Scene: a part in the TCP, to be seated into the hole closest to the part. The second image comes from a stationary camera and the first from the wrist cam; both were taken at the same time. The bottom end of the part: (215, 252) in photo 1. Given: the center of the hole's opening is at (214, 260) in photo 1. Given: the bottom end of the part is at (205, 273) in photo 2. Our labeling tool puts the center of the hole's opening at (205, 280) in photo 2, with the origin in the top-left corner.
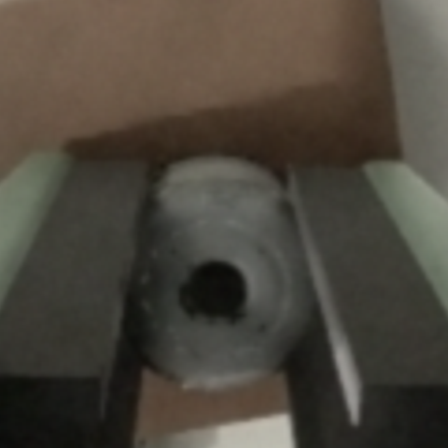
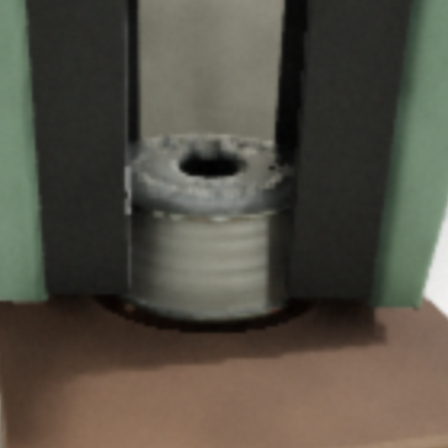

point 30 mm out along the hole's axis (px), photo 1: (217, 404)
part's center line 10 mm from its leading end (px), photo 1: (216, 284)
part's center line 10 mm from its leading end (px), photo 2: (208, 182)
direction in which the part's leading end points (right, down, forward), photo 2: [-0.02, 0.87, 0.50]
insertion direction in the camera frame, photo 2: [-0.02, 0.90, 0.43]
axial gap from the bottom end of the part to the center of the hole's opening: 1 mm
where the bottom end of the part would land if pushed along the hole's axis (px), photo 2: (205, 286)
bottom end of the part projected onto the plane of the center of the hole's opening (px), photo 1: (215, 247)
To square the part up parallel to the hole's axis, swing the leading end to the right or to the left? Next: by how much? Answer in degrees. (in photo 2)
0.1 degrees right
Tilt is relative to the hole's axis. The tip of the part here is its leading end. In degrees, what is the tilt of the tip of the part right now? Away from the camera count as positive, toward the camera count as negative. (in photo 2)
+4.6°
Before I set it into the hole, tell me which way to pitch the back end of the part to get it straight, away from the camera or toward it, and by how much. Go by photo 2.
Away from the camera by 4.6°
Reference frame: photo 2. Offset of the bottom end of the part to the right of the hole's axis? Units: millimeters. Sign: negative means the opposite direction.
0
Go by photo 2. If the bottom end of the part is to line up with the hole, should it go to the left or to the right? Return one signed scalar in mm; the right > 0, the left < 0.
0
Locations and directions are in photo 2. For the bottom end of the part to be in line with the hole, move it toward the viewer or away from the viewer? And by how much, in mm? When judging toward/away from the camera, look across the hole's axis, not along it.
2 mm away
